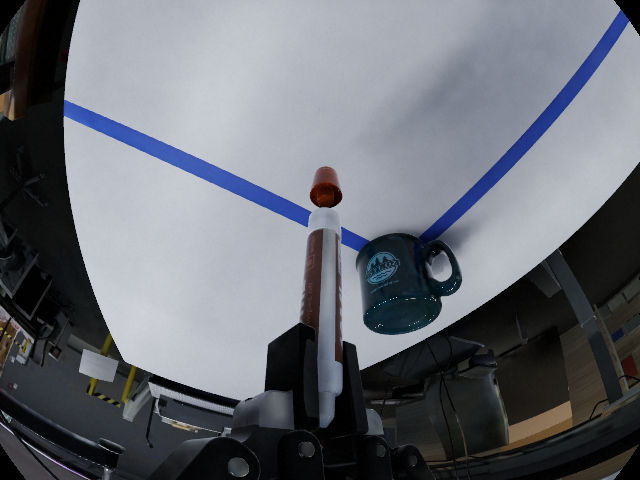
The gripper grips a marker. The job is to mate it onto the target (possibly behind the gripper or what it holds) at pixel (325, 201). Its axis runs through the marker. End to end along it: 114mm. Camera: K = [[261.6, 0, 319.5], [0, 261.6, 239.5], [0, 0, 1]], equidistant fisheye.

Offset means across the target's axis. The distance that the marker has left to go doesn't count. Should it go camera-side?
Yes.
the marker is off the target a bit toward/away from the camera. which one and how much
away, 8.2 mm
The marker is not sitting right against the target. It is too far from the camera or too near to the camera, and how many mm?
Too far from the camera, by 8.2 mm.
